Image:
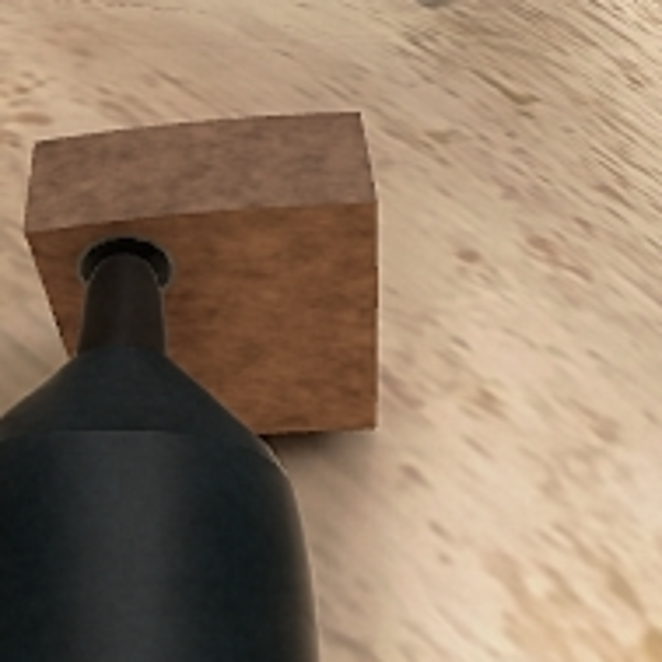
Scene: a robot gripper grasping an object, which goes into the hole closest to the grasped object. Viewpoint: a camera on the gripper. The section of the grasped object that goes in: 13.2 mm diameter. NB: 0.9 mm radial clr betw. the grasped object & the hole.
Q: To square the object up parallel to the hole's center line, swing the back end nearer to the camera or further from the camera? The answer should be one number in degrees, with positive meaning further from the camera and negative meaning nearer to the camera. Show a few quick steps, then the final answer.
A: Leading end at (124, 276)
50 mm back along its center line: (117, 498)
If it were straight, that would be at (116, 513)
The difference has a component of 13.8 px nearer to the camera
At about 4.05 px/mm, that's 13.8 / 4.05 = 3.4 mm
Its back end leans asin(3.4 / 50) = 4° that way, so its leading end points further from the camera
Answer: 4
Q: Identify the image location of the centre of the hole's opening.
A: (126, 269)
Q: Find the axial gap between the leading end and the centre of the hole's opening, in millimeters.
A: 3.4
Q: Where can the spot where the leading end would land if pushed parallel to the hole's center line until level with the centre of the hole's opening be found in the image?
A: (124, 262)
